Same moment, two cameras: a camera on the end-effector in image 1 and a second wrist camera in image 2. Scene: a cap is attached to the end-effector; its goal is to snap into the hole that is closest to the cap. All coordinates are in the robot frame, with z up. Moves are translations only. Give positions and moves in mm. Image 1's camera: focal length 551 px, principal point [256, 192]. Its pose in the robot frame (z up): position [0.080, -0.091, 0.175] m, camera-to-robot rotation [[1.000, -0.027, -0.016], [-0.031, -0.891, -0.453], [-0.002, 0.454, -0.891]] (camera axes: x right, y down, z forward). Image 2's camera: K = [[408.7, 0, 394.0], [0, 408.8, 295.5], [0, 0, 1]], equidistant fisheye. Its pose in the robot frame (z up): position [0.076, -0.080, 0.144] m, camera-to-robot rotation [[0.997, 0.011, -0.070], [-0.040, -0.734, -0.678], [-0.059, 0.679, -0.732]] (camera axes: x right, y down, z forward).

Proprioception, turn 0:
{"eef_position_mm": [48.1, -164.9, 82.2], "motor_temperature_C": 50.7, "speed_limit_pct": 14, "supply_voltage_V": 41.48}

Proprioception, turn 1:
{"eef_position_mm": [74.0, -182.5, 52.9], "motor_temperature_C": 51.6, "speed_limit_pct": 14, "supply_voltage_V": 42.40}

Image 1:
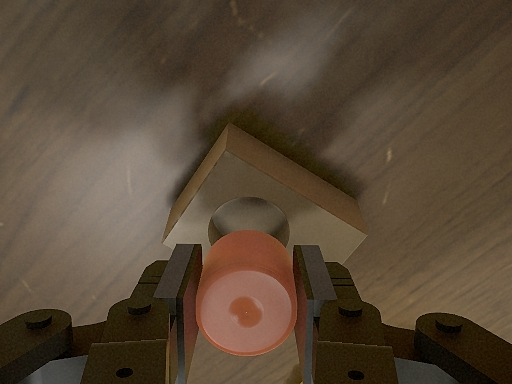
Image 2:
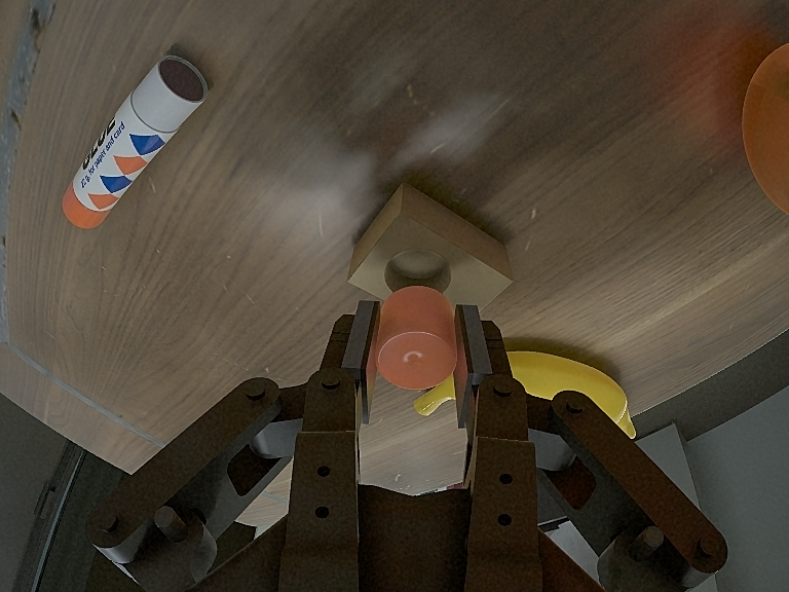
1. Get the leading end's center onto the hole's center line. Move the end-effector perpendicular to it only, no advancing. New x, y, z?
[73.7, -184.5, 52.9]
